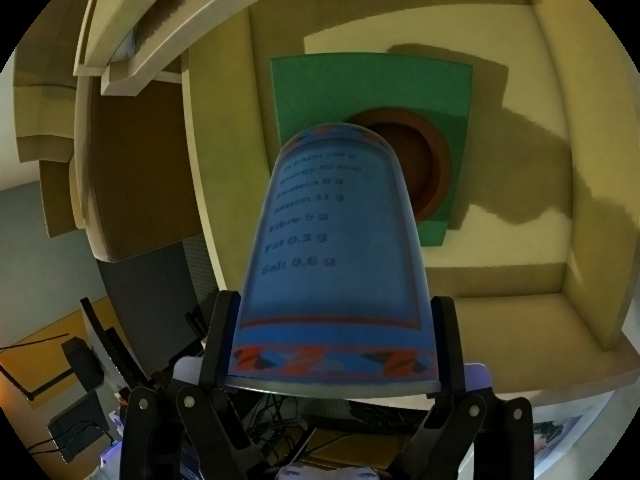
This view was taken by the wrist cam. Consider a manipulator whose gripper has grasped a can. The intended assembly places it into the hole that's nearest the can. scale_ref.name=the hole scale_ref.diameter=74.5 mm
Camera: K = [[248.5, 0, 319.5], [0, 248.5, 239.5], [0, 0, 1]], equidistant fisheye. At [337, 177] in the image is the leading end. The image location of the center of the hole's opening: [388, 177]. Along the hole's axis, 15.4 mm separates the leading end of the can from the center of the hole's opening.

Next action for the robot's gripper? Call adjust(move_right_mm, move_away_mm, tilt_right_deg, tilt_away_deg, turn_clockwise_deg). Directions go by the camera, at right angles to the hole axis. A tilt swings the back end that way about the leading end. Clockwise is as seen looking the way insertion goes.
adjust(30.4, 15.0, 5, -16, 0)
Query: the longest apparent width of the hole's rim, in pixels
110 px
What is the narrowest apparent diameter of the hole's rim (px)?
101 px
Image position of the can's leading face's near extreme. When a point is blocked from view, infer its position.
[315, 124]
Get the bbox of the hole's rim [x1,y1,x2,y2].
[331, 122, 440, 224]
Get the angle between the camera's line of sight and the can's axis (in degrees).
40 degrees
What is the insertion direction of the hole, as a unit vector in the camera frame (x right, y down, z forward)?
[0.05, -0.61, 0.79]
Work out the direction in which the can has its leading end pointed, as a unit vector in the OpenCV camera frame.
[0.05, -0.81, 0.58]
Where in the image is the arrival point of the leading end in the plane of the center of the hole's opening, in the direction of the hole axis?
[337, 168]
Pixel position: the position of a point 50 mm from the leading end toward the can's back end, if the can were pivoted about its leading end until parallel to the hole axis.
[338, 226]
